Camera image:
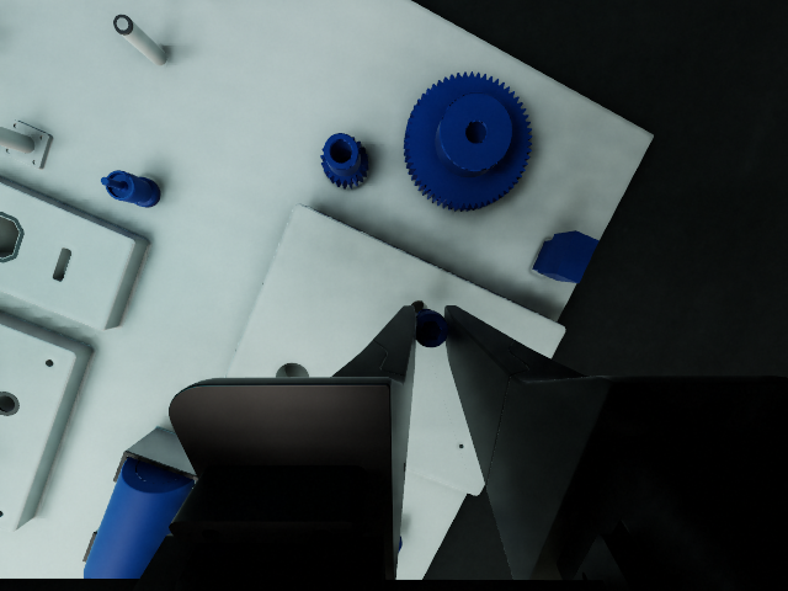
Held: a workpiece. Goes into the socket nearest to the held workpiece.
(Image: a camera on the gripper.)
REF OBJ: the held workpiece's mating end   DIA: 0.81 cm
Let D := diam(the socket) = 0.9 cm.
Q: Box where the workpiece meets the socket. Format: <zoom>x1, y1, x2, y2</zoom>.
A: <zoom>370, 250, 500, 380</zoom>
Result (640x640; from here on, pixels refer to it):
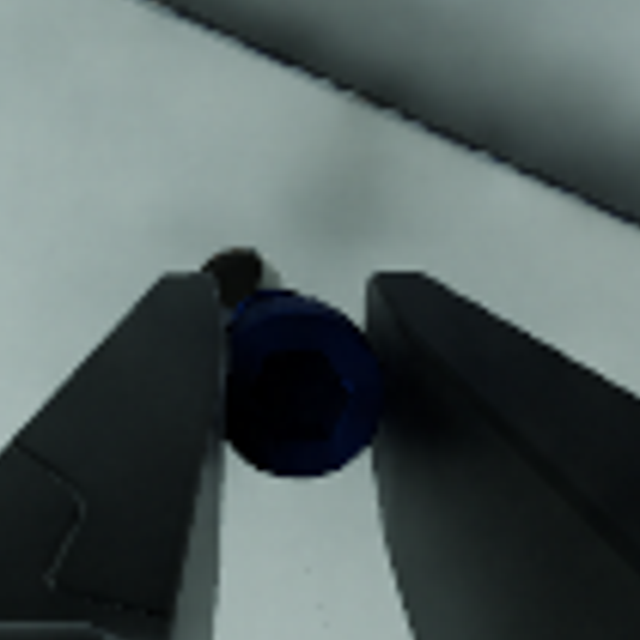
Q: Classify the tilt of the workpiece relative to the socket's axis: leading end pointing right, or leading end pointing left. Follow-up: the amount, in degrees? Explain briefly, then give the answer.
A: Leading end at [275, 329]
20 mm back along its center line: [290, 373]
If it were straight, that would be at [315, 379]
The difference has a component of 24.4 px left
At about 12.7 px/mm, that's 24.4 / 12.7 = 1.9 mm
Its rear end leans asin(1.9 / 20) = 5° that way, so its leading end points right
=> 5° right
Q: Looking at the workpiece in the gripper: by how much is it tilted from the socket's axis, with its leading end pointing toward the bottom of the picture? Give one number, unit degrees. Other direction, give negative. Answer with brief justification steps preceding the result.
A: Leading end at [275, 329]
20 mm back along its center line: [290, 373]
If it were straight, that would be at [315, 379]
The difference has a component of 6.5 px toward the top of the picture
At about 12.4 px/mm, that's 6.5 / 12.4 = 0.5 mm
Its rear end leans asin(0.5 / 20) = 1° that way, so its leading end points toward the bottom of the picture
=> 1
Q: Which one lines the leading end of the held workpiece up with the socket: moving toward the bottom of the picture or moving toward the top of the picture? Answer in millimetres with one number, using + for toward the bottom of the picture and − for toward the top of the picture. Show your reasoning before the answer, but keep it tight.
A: Leading end at [275, 329], socket at [238, 292]
Gap along the axis ≈ 12.7 mm
Pushed straight in, it lands at [255, 304]
Its miss has a component of 12.2 px toward the bottom of the picture
Scale that way ≈ 9.63 px/mm
Offset = 12.2 / 9.63 = 1.3 mm
=> -1.3
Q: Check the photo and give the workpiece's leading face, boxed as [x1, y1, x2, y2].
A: [231, 286, 319, 372]
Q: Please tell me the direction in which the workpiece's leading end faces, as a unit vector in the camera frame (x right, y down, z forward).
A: [0.05, -0.10, 0.99]
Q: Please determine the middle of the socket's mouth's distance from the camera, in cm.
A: 14.2 cm
